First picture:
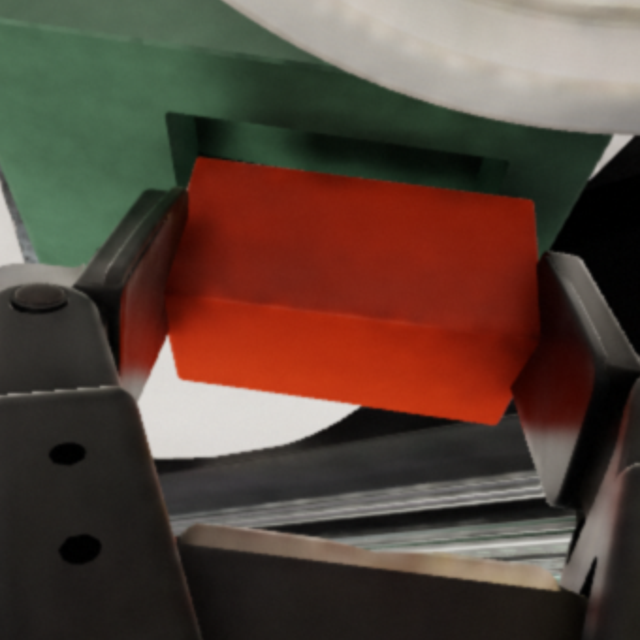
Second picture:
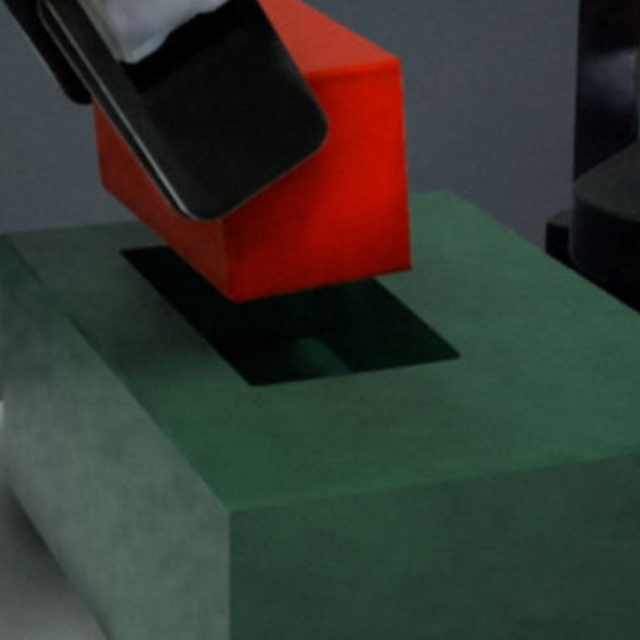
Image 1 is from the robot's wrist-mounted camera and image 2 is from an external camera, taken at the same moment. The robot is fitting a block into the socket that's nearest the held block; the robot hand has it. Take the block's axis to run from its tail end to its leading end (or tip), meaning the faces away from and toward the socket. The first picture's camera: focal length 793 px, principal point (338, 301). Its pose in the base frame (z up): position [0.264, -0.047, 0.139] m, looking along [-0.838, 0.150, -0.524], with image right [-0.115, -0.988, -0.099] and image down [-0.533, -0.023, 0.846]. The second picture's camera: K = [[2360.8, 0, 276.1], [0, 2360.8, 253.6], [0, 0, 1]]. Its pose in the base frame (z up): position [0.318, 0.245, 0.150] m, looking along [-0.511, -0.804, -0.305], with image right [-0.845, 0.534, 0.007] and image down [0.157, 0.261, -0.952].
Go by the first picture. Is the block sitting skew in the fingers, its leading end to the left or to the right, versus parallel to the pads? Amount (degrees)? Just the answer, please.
1 deg right
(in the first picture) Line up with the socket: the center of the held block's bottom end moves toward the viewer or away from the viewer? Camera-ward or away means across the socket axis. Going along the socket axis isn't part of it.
away
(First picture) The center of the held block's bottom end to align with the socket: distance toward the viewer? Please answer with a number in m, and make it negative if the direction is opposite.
-0.003
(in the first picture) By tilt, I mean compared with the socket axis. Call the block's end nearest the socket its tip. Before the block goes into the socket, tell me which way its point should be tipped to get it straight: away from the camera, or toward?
Toward
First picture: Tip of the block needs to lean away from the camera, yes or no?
No
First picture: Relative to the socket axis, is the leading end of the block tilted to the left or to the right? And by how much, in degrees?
0 deg
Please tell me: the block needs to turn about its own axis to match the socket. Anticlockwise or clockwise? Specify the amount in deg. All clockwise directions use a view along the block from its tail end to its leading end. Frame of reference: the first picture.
1 deg clockwise
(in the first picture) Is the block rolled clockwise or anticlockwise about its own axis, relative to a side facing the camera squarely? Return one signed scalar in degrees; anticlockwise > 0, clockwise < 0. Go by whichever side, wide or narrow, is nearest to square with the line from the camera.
-1
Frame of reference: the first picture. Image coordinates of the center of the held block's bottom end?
(357, 229)
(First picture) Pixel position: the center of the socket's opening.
(330, 195)
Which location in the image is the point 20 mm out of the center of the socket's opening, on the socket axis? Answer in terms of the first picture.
(318, 281)
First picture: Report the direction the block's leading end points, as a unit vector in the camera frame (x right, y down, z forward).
[0.10, -0.81, 0.58]
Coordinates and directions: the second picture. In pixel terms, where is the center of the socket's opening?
(288, 301)
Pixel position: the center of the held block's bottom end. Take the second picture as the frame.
(256, 227)
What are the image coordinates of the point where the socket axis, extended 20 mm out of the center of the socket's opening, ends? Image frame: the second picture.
(290, 165)
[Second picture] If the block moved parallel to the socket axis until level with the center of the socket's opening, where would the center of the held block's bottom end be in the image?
(256, 290)
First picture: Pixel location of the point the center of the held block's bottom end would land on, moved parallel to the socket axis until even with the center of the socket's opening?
(362, 189)
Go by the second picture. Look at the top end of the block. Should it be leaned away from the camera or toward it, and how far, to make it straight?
Away from the camera, 2 degrees
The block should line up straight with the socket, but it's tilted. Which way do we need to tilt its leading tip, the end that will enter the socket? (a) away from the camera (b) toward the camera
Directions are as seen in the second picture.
b
